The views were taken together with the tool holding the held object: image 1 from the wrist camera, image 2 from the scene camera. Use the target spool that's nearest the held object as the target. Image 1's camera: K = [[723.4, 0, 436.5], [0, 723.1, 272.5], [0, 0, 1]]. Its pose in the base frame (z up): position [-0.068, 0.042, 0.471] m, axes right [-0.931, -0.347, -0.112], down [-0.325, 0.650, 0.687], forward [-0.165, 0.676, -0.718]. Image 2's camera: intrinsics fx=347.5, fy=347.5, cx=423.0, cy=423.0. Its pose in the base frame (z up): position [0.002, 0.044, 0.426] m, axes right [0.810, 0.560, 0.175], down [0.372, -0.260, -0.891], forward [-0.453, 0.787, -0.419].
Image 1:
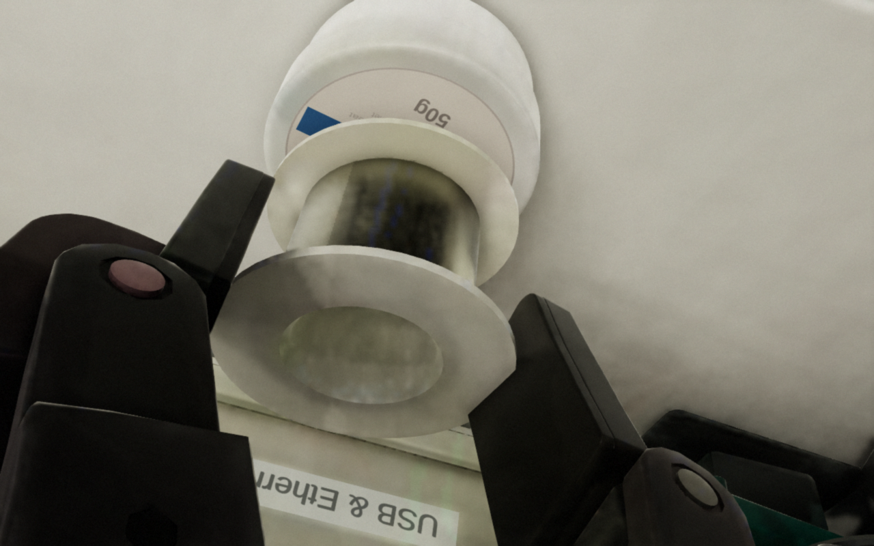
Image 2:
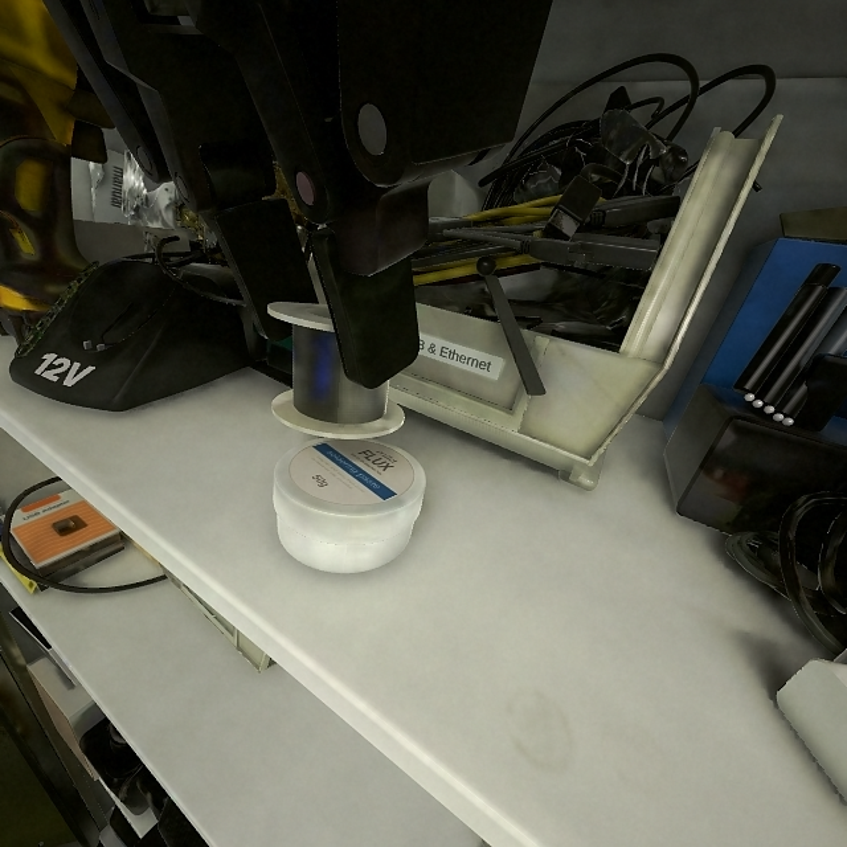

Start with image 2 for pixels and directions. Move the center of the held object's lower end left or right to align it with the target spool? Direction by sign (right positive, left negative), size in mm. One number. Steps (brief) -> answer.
Leading end at (340, 410), target spool at (354, 467)
Gap along the axis ≈ 27.8 mm
Pushed straight on, it lands at (335, 476)
Its miss has a component of 18.2 px left
Scale that way ≈ 2.6 px/mm
Offset = 18.2 / 2.6 = 7.0 mm
=> 7.0
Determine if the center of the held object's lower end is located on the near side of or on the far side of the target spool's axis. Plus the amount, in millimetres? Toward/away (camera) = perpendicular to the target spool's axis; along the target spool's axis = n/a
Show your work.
Image 2: leading end at (340, 410), target spool at (354, 467)
Image 1: leading end at (392, 219), target spool at (397, 169)
Let g be the gap along the axis, d the offset away from image 2's camera, and s the offset to the right in image 2
s ≈ -7.0 mm
In image 2 it looks 19.1 mm out along the axis: 0.83 g + 0.55 d + 0.02 s = 19.1
In image 1 it looks 1.3 mm across the axis (right is positive): 0.6 d - 0.8 s = 1.3
Solving: g = 27.9 mm, d = -7.2 mm
=> Near side, 7.2 mm
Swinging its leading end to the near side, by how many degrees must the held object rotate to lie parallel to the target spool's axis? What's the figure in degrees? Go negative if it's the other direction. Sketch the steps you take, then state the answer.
If it were straight, the held object would be seen about 65° from end-on
It's seen about 67° from end-on
Its rear end leans 67 - 65 = 2° to the far side, so its leading end points to the near side
=> -2
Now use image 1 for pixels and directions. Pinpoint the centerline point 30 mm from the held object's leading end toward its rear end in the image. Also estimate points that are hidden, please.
(363, 350)
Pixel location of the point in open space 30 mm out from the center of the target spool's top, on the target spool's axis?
(373, 264)
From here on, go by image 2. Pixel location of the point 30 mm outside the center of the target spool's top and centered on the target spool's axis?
(361, 399)
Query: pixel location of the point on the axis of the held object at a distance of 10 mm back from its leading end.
(342, 383)
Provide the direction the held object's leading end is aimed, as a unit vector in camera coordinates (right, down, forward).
[-0.17, 0.90, 0.40]
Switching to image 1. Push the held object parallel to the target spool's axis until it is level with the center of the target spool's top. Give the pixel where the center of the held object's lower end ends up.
(413, 132)
